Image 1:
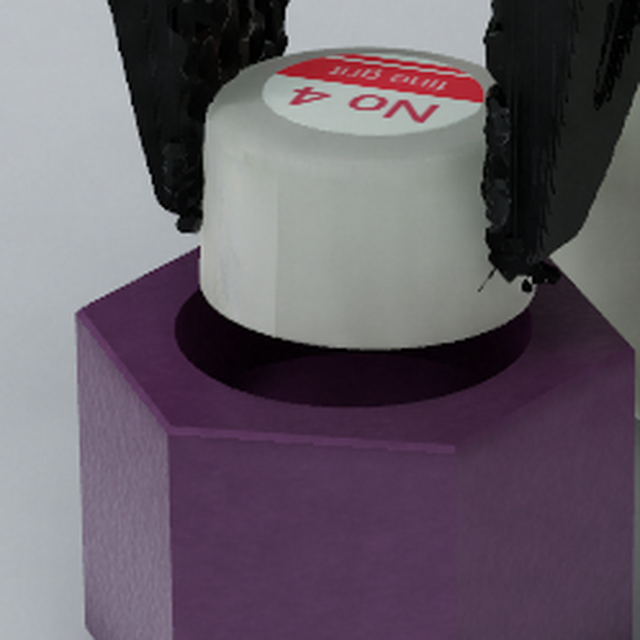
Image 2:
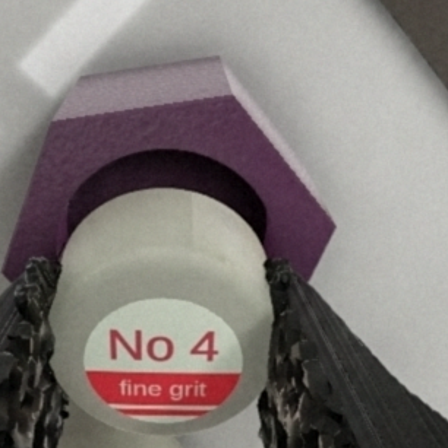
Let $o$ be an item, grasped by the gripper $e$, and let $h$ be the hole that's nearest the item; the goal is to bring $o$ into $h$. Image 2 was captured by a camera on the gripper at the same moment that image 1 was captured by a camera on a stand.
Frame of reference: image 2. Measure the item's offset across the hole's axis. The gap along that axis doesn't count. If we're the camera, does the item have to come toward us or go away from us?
toward us

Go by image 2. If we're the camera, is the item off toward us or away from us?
away from us

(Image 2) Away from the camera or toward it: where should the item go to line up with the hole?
Toward it

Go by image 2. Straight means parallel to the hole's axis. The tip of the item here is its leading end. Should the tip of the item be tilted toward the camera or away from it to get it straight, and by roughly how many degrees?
Away from the camera, 4°

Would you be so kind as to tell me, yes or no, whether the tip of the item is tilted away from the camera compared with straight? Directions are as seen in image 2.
No
